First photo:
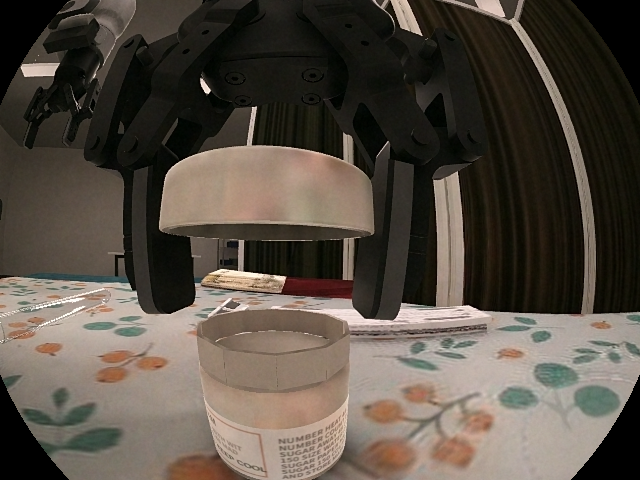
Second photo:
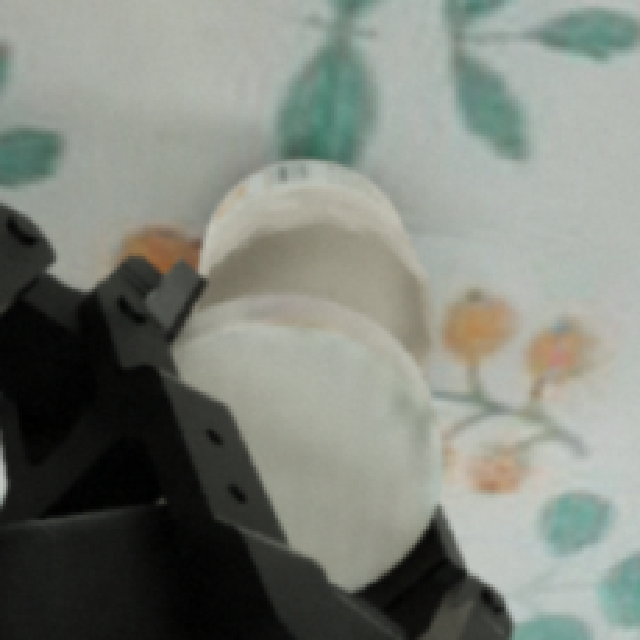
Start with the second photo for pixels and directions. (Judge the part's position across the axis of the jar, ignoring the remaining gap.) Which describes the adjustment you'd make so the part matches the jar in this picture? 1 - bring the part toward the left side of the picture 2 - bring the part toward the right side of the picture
2

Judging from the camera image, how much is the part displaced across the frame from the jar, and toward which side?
9 mm toward the left

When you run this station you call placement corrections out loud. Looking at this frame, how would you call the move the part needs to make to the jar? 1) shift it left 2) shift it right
2

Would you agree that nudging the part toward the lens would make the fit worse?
No

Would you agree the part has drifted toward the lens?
No

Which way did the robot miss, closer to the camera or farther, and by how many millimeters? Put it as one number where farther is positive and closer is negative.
+8 mm
